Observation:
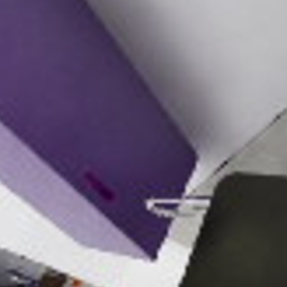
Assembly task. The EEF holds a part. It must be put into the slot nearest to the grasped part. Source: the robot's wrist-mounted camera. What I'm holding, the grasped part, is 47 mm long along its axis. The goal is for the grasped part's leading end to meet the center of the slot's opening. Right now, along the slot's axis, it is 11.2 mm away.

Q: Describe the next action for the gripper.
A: Swing the part's rear end 10° toward the bottom of the picture, pivoting on its leading end. Move the part 2.0 mm toward the top of the picture. Then guide it straight in.
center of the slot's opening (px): (99,187)
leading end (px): (148,208)
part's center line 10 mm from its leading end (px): (197,207)
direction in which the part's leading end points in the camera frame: [-0.93, 0.06, 0.35]
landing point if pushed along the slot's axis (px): (97,198)
